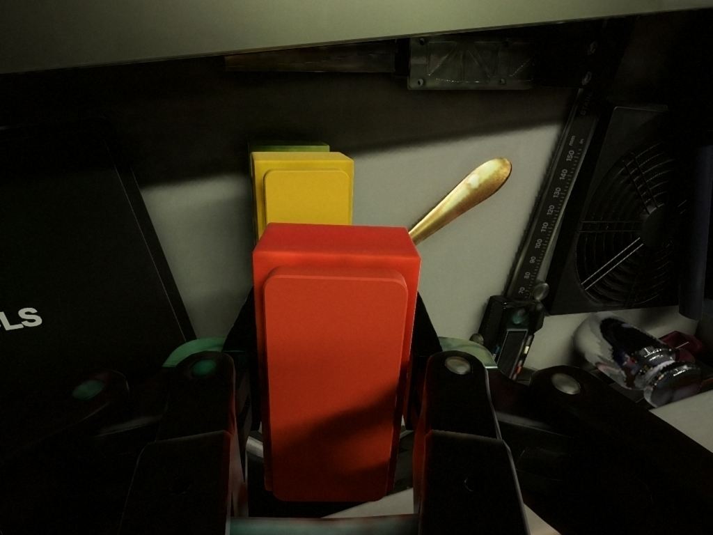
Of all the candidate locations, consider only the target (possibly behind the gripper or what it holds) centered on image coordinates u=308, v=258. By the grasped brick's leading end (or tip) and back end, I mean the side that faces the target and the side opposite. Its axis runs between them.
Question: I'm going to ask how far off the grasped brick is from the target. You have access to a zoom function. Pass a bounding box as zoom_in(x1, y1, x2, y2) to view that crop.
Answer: zoom_in(140, 110, 560, 530)
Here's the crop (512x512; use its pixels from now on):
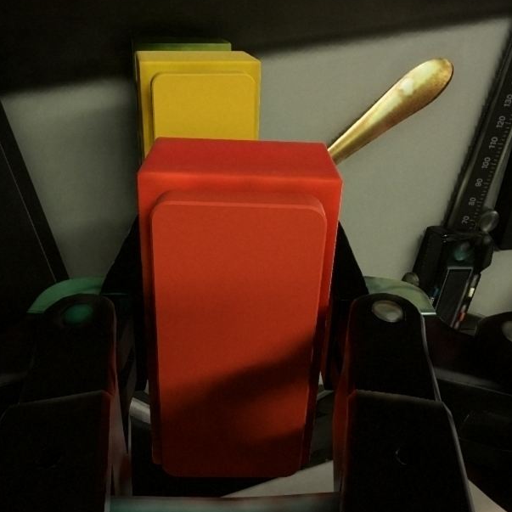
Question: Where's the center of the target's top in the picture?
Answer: (205, 181)
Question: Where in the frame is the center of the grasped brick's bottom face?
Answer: (236, 281)
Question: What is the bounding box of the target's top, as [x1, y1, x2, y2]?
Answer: [149, 72, 257, 277]
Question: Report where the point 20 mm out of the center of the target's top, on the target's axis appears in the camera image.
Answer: (219, 211)
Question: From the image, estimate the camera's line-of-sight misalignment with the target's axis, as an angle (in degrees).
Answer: 24
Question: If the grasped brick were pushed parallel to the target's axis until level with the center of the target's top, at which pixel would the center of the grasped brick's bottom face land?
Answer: (207, 206)
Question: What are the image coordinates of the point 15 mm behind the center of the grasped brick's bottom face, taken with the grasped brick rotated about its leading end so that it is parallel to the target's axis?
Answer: (254, 325)
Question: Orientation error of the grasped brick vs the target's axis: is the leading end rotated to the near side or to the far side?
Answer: far side
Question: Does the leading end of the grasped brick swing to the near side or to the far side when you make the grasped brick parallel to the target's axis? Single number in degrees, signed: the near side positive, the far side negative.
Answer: 5
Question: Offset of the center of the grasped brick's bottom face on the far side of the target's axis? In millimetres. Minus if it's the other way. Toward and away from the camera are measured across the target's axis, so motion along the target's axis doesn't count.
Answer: 7.4
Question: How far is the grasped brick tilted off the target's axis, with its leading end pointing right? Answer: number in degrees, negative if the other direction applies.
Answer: 13
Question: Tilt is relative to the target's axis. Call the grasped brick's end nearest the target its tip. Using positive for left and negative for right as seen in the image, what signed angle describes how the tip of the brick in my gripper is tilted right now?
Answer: -13°
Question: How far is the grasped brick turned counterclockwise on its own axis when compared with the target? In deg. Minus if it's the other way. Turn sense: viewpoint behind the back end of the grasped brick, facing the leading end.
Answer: 0
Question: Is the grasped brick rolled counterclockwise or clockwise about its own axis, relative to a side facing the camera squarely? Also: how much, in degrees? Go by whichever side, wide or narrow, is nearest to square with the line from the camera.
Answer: 0 deg
